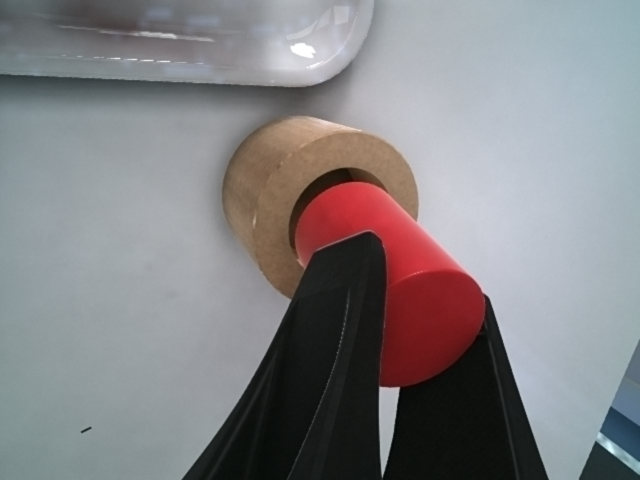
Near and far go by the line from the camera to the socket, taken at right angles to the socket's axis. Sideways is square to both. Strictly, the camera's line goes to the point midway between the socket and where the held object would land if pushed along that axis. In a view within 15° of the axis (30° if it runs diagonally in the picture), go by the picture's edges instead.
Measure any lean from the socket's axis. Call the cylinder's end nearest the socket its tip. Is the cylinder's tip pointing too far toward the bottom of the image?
No
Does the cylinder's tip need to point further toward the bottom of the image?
Yes
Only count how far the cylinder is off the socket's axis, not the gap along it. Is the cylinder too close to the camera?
Yes.
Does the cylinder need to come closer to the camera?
No.
